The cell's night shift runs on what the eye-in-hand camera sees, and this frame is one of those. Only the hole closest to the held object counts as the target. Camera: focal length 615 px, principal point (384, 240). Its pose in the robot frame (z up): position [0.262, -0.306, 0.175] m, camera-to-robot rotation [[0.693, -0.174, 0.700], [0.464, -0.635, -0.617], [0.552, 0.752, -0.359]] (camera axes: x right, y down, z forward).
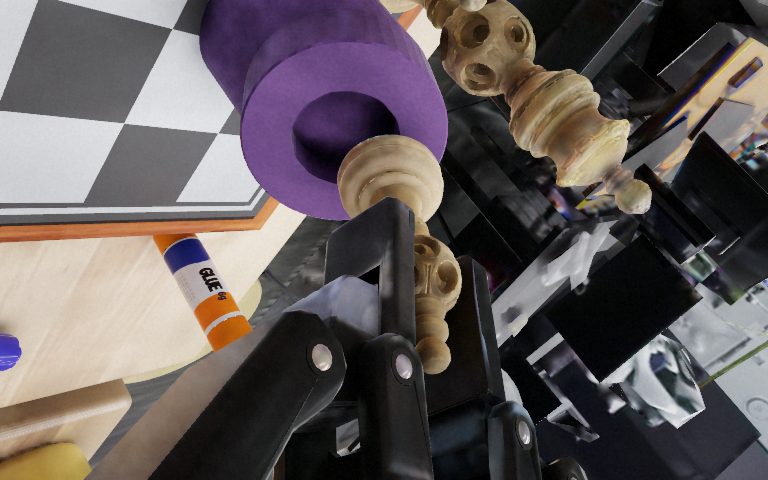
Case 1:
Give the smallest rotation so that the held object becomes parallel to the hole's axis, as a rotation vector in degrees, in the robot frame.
[1, 1, 1]

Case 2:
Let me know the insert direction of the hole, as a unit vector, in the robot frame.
[0.56, -0.10, -0.83]

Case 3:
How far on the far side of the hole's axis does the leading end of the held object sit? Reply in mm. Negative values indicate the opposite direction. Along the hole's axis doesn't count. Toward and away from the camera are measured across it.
7.6

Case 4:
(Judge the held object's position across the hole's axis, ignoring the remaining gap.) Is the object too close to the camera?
No.

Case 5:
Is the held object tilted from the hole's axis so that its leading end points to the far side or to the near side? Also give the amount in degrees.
Far side, 1°

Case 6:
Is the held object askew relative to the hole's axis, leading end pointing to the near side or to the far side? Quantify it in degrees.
Far side, 1°

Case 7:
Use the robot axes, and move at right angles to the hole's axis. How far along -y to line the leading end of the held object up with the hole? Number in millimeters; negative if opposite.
-0.4
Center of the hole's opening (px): (346, 140)
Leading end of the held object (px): (389, 176)
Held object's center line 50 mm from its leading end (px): (417, 301)
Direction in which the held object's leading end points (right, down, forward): [-0.12, -0.63, 0.76]
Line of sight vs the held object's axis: 34°
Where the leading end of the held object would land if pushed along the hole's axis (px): (384, 156)
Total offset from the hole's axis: 12.8 mm
